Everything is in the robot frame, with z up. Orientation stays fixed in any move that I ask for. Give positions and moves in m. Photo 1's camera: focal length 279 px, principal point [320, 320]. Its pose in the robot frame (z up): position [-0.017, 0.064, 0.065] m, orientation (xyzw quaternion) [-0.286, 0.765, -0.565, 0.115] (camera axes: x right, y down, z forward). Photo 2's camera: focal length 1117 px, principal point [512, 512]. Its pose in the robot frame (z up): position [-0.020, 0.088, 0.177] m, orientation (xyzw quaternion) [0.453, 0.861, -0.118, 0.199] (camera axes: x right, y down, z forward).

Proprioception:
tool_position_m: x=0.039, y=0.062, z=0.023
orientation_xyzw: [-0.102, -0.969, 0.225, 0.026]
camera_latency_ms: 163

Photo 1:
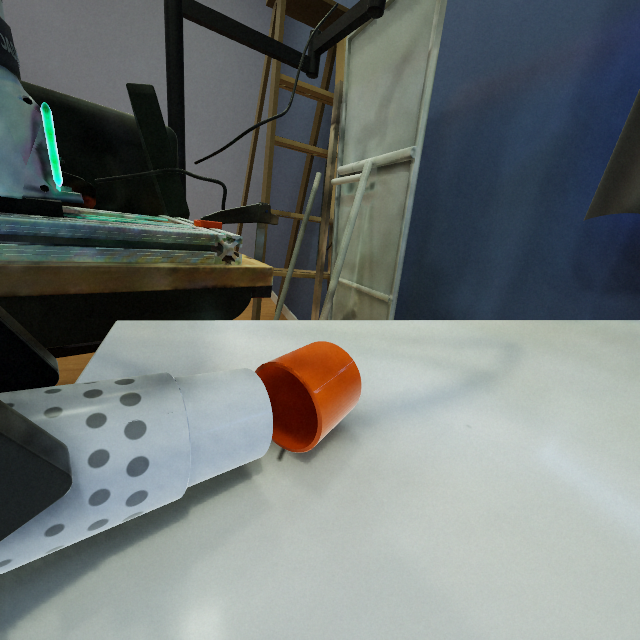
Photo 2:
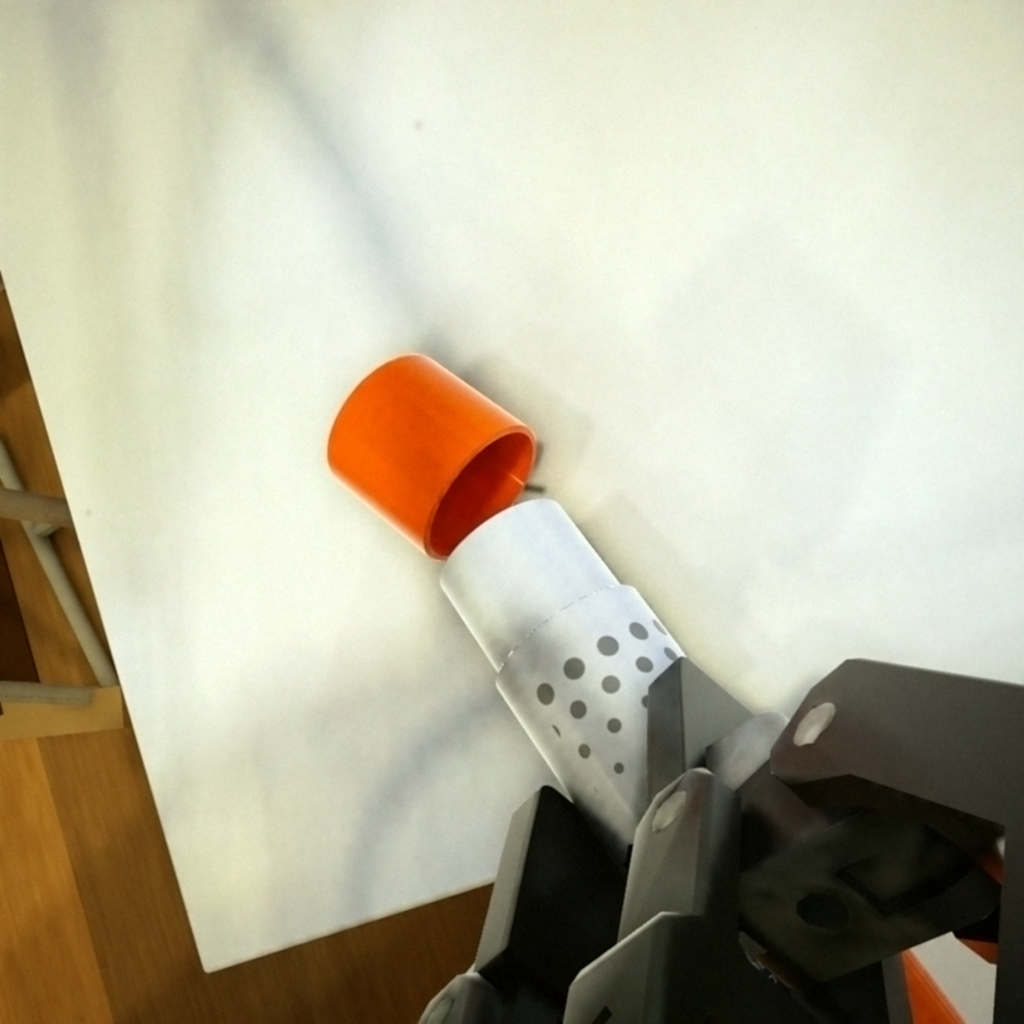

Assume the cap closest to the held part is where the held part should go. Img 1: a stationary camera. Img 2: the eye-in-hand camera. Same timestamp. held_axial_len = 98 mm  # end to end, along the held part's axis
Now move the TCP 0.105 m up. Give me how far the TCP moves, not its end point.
x=0.000, y=0.000, z=0.105
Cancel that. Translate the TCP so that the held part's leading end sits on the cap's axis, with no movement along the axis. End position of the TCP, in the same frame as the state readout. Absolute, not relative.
x=0.034, y=0.062, z=0.023
